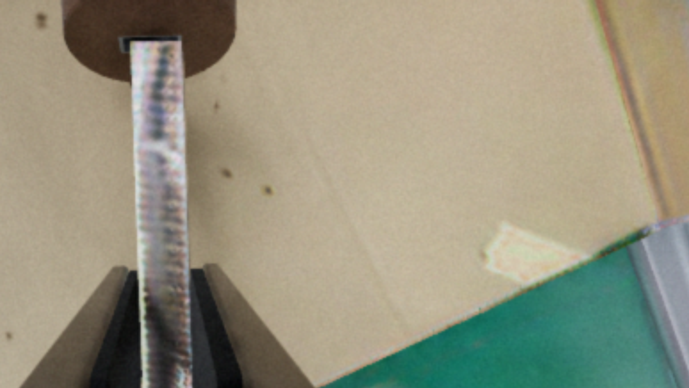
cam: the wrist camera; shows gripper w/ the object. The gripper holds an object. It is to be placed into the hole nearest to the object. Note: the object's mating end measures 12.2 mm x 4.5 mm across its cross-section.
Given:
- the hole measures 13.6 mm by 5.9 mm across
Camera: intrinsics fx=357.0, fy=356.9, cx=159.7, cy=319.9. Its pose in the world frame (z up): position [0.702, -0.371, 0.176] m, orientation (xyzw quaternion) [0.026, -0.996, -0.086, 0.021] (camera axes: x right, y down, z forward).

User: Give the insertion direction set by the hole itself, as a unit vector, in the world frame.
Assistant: [0.09, -1.00, 0.00]
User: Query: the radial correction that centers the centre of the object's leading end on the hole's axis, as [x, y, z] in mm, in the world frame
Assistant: [1.5, 0.1, -7.3]
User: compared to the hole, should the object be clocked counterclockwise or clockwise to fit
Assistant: clockwise
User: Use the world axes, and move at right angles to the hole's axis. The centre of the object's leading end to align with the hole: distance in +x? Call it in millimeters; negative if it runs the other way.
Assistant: +1.5
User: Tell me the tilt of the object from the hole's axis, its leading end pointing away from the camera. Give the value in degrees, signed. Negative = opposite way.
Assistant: +1
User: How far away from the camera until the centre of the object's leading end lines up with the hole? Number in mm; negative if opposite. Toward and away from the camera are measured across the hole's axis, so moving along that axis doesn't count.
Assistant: +7.2
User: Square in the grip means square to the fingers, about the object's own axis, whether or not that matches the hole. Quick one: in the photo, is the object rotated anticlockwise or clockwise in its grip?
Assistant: It's rotated anticlockwise in its grip.
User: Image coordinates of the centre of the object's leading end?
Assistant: [157, 43]
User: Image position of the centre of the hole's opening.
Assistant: [150, 44]
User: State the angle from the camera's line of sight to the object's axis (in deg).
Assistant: 61°
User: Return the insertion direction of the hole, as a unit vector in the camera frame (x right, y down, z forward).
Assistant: [-0.03, -0.98, -0.17]
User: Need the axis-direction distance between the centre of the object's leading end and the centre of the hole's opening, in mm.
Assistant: 3.7 mm
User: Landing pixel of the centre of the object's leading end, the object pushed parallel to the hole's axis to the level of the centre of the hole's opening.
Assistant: [156, 25]
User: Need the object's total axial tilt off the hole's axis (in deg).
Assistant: 1°
